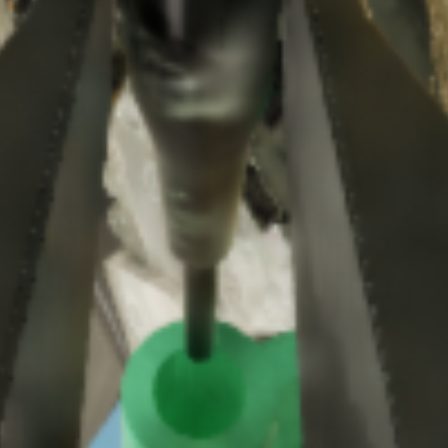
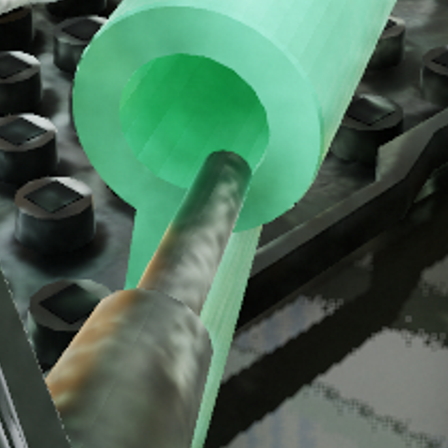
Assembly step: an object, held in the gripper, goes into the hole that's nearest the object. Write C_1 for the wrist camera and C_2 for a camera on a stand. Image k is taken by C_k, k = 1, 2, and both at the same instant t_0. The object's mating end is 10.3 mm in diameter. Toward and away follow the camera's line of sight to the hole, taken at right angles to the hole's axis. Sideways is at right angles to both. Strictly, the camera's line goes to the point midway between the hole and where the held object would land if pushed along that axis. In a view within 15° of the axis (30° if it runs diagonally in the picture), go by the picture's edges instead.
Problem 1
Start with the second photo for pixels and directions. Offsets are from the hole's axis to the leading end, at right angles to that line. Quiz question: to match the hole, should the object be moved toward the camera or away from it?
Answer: Toward it

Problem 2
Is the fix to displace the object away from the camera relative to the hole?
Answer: No

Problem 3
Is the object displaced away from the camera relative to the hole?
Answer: Yes

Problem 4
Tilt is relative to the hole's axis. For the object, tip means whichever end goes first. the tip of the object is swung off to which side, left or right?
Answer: left

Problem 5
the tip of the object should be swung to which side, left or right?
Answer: right

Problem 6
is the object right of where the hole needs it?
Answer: yes

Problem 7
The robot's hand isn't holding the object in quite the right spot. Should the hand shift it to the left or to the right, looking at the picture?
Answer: It should shift it to the left.
